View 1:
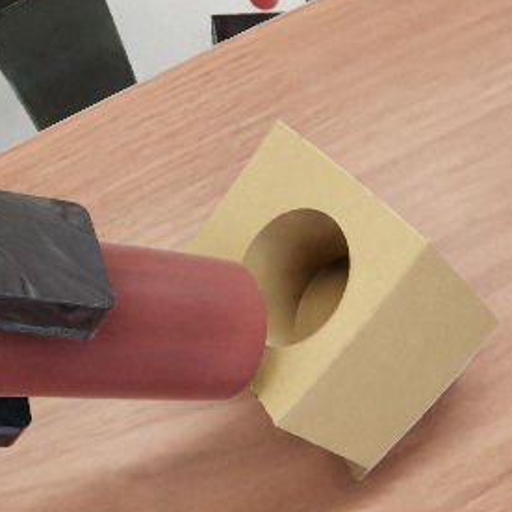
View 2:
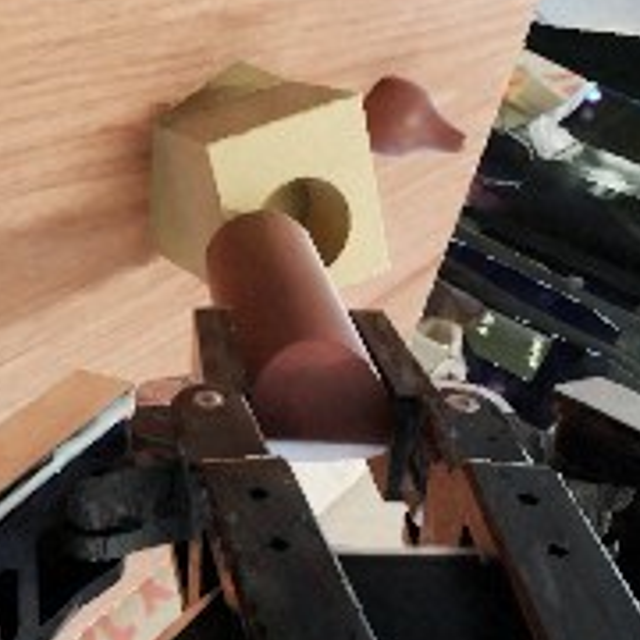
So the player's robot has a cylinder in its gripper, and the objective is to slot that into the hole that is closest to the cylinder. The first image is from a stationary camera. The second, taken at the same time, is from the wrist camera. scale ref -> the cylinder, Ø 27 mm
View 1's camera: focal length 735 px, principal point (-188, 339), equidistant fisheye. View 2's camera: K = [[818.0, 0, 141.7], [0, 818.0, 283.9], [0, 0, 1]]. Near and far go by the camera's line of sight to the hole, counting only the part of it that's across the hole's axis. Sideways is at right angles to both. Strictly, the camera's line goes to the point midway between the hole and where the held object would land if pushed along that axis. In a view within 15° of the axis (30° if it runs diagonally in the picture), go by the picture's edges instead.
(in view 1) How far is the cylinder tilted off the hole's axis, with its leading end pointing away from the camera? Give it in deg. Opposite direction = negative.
-2
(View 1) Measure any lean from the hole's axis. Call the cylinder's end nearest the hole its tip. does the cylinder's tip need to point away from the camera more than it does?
yes
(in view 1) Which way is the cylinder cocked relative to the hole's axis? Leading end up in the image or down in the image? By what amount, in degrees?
Up, 17 deg
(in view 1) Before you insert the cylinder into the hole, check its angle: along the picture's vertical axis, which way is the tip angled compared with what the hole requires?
Up
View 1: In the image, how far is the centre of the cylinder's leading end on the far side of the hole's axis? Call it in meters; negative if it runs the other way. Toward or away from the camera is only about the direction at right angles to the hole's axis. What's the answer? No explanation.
0.003
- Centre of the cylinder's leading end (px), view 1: (220, 329)
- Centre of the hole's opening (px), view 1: (289, 275)
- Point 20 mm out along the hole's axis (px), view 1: (227, 234)
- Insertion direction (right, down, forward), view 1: [0.91, 0.30, 0.29]
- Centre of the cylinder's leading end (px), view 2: (258, 260)
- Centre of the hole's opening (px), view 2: (302, 229)
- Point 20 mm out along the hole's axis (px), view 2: (340, 249)
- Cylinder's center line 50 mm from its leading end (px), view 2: (293, 364)
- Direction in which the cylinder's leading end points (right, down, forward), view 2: [0.00, -0.43, 0.90]
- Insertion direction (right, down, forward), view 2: [-0.27, -0.30, 0.91]
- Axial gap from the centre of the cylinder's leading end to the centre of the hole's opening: 0.007 m
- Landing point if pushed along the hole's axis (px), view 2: (247, 252)
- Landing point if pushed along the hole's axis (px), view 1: (241, 340)
